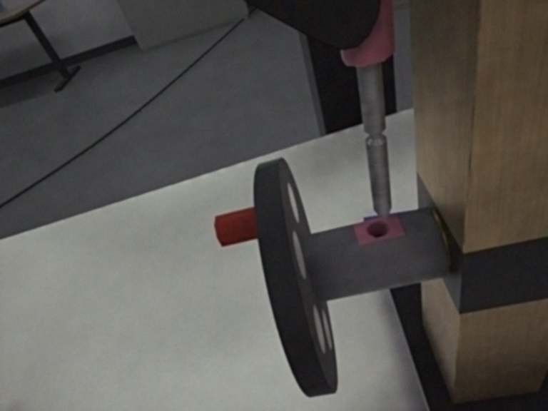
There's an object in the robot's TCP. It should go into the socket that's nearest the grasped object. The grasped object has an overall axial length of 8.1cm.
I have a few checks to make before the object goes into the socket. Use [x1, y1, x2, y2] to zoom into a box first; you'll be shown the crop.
[330, 120, 480, 270]
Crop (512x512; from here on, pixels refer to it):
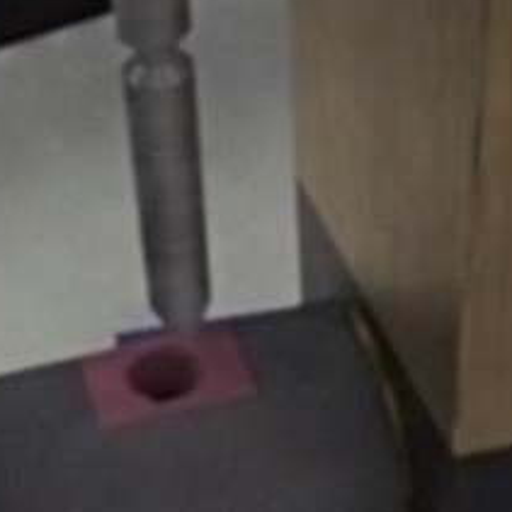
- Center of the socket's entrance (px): (164, 373)
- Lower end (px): (182, 324)
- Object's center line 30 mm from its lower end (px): (157, 72)
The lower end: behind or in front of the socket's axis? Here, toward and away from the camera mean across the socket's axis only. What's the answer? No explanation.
In front
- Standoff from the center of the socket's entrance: 9.4 mm
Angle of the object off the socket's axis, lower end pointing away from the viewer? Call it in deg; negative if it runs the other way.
0
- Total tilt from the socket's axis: 1°
